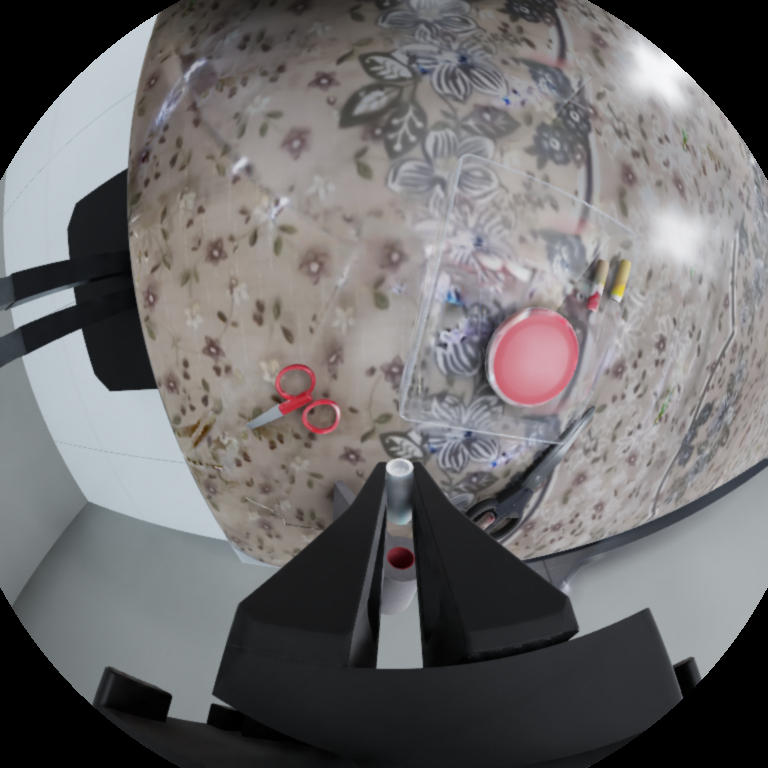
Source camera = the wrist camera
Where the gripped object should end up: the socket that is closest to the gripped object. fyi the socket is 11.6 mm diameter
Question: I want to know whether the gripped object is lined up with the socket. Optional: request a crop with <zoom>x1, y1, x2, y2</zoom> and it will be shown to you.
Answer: <zoom>300, 420, 480, 600</zoom>
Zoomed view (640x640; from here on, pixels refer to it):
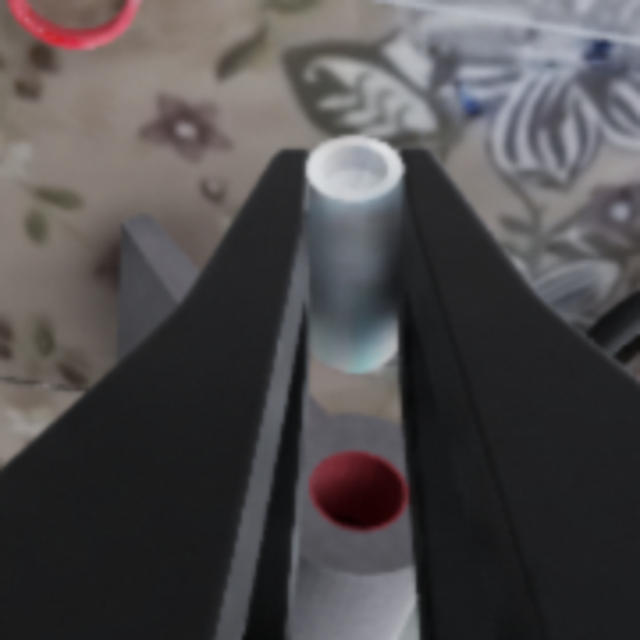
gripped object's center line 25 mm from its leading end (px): [354, 191]
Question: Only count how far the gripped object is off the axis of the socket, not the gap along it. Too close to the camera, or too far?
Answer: Too far.
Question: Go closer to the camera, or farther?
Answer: Closer.
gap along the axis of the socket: 24 mm
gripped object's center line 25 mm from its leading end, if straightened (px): [394, 183]
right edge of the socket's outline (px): [403, 502]
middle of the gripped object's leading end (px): [352, 343]
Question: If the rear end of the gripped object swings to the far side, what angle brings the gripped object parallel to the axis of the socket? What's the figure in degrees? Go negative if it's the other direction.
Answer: 5
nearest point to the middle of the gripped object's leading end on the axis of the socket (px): [395, 380]
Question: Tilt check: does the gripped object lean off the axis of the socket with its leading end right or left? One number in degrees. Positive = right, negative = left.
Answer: 8
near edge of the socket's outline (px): [348, 526]
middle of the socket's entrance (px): [358, 490]
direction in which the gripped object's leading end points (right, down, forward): [0.03, 0.89, 0.46]
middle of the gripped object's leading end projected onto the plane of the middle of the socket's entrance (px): [321, 455]
